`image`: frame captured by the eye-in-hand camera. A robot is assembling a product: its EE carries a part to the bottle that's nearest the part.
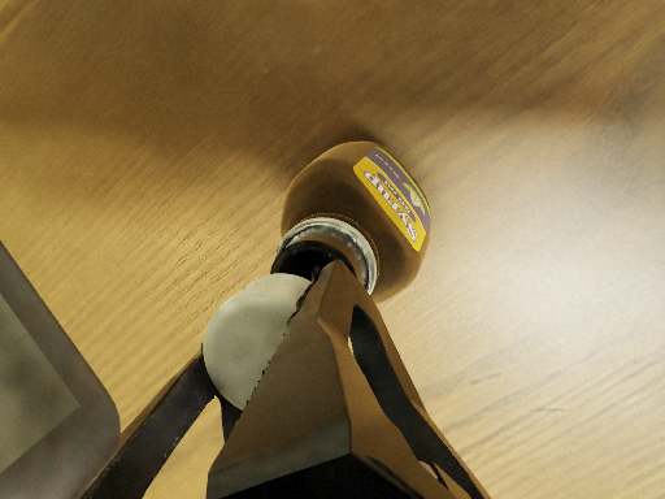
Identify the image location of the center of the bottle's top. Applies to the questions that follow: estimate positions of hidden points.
[312, 285]
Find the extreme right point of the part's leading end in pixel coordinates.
[347, 341]
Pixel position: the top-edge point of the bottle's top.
[312, 240]
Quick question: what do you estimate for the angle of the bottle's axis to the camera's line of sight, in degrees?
26°
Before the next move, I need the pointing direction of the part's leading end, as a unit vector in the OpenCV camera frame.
[0.29, -0.23, 0.93]
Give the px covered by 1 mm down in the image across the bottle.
3.5
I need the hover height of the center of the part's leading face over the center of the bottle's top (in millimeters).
19.7 mm
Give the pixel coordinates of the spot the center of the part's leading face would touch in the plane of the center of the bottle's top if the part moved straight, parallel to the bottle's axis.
[309, 301]
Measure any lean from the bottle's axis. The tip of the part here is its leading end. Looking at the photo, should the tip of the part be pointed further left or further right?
It should be pointed further left.
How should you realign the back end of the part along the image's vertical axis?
Tilt it down
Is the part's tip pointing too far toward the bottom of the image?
Yes
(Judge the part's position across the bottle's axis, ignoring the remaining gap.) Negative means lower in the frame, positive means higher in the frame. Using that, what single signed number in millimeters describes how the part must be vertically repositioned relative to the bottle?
+4.8 mm
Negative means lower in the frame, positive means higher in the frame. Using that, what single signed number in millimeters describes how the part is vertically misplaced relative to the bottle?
-4.8 mm
